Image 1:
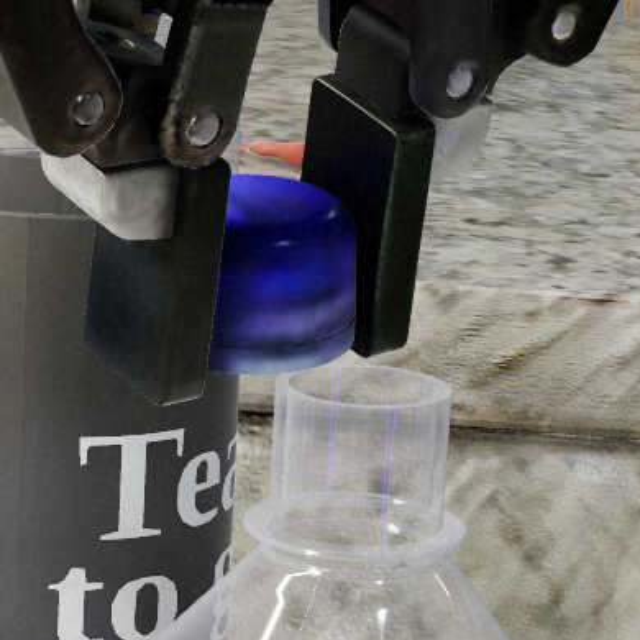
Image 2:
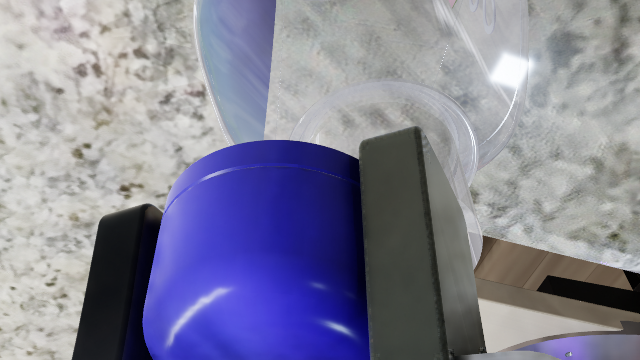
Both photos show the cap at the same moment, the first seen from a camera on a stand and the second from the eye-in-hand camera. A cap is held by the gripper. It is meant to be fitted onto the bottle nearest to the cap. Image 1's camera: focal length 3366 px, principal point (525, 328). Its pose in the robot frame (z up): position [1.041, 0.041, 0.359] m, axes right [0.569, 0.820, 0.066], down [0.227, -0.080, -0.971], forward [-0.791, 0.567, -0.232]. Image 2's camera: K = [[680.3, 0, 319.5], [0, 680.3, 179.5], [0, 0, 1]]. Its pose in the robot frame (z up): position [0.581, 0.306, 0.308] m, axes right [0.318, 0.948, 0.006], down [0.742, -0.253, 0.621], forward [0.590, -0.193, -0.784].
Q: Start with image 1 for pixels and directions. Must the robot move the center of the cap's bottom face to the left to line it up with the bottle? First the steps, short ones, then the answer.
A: Leading end at (248, 334), bottle at (364, 385)
Gap along the axis ≈ 5.1 mm
Pushed straight on, it lands at (246, 368)
Its miss has a component of 118.1 px to the left
Scale that way ≈ 6.97 px/mm
Offset = 118.1 / 6.97 = 16.9 mm
Answer: no
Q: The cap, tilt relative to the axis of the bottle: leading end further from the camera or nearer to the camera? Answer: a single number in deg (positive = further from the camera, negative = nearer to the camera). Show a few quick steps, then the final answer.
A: If it were straight, the cap would be seen about 76° from end-on
It's seen about 68° from end-on
Its back end leans 76 - 68 = 8° nearer to the camera, so its leading end points further from the camera
Answer: 8
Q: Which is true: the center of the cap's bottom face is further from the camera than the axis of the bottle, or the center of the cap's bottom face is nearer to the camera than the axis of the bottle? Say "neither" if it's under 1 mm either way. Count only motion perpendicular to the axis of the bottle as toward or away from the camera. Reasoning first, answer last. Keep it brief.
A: Image 1: leading end at (248, 334), bottle at (364, 385)
Image 2: leading end at (285, 224), bottle at (394, 252)
Let g be the gap along the axis, d the offset away from image 1's camera, and s the offset to the right in image 1
s ≈ -16.9 mm
In image 1 it looks 6.4 mm out along the axis: 0.97 g + 0.25 d = 6.4
In image 2 it looks -5.1 mm out along the axis: 0.7 g - 0.66 d + 0.27 s = -5.1
Solving: g = 5.0 mm, d = 6.1 mm
Answer: further
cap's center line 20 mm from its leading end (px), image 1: (253, 204)
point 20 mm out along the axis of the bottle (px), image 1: (371, 248)
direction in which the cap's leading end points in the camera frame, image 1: [-0.07, 0.93, 0.37]
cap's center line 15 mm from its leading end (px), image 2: (276, 327)
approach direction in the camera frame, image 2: [-0.01, -0.62, 0.78]
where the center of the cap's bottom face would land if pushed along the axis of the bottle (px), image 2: (287, 199)
